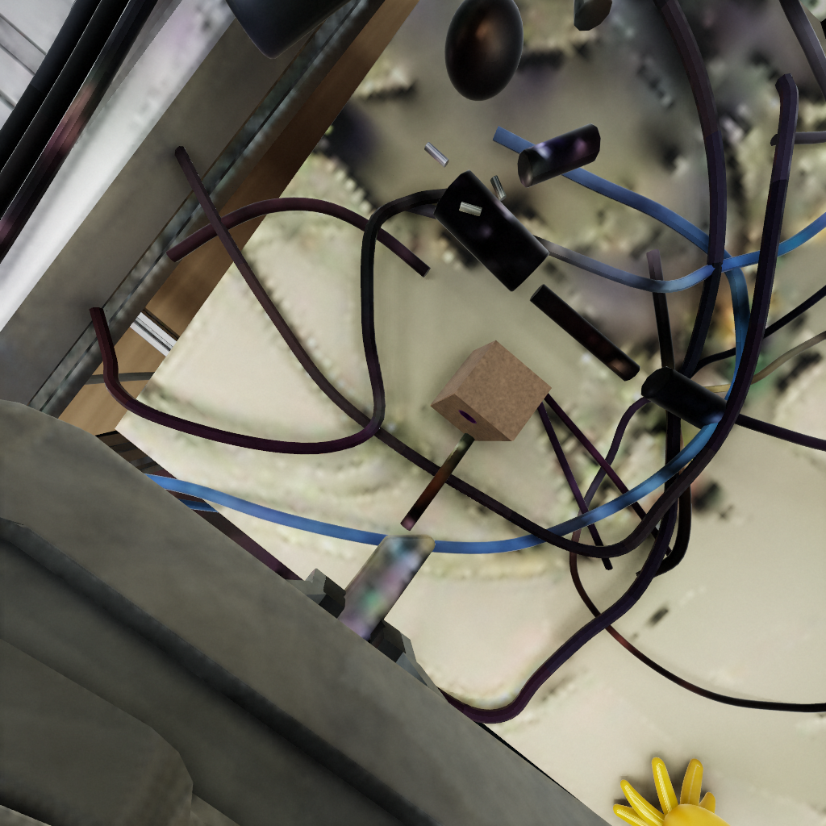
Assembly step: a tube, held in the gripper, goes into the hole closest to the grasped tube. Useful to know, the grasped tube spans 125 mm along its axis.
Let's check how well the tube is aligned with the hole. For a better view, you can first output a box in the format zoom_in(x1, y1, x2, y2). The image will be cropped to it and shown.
zoom_in(430, 370, 540, 480)
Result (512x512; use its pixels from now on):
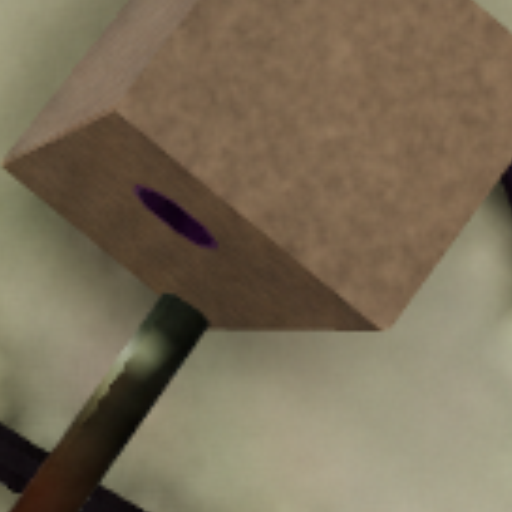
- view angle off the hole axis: 76°
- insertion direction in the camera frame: [0.61, -0.77, 0.16]
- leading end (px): (187, 307)
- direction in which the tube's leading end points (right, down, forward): [0.62, -0.77, 0.16]
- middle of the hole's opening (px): (175, 217)
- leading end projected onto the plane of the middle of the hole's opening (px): (222, 261)
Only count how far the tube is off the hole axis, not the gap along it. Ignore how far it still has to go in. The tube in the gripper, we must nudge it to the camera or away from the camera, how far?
To the camera, 2.7 mm.
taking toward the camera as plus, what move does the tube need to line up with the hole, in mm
+2.7 mm
